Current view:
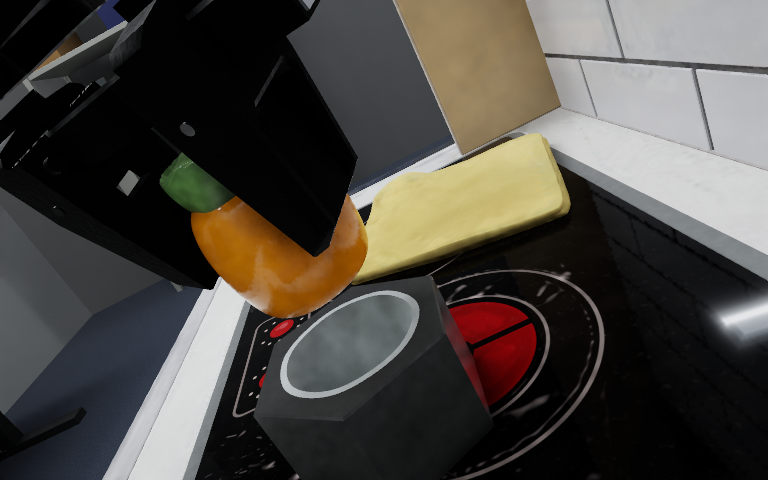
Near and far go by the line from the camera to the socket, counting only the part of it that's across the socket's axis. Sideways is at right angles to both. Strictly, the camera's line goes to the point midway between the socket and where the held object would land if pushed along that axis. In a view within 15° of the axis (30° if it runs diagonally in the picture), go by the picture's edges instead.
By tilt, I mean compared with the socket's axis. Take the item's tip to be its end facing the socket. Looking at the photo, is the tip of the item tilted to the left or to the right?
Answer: To the right.

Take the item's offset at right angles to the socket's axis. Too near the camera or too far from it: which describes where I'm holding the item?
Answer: Too far from it.

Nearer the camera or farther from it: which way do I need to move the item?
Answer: Nearer the camera.

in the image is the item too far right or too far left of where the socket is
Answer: too far right

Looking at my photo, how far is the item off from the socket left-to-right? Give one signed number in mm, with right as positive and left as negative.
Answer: +2 mm

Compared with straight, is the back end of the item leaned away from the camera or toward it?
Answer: Toward the camera

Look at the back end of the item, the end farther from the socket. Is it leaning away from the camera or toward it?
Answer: Toward it

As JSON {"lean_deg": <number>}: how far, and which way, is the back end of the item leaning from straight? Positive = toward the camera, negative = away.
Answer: {"lean_deg": 2.5}
